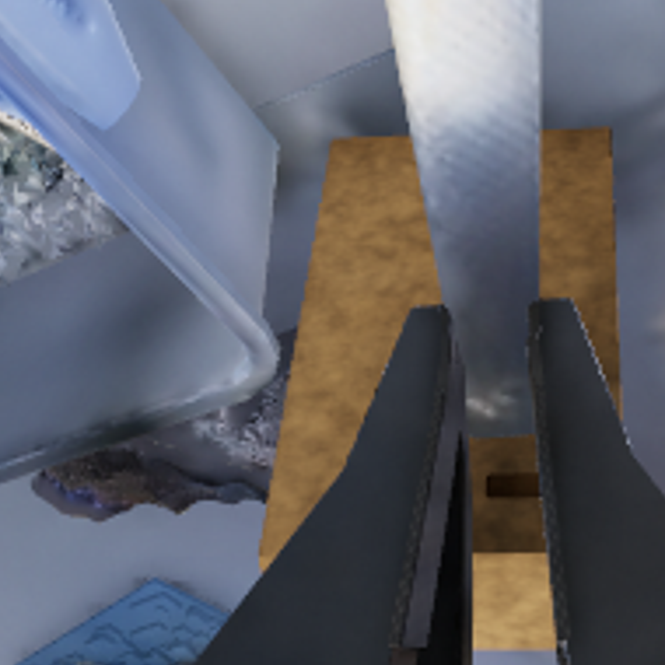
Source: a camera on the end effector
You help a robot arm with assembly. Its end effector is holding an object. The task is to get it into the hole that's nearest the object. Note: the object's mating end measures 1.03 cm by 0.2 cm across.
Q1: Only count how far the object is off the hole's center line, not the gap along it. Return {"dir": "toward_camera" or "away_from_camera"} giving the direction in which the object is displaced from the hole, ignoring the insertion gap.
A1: {"dir": "toward_camera"}
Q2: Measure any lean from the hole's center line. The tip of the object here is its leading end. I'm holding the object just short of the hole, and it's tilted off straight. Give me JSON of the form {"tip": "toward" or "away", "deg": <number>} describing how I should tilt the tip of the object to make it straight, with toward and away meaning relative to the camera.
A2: {"tip": "toward", "deg": 5}
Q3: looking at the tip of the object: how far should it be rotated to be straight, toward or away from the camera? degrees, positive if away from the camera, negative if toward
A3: -5°
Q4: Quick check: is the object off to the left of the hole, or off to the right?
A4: It's off to the left.
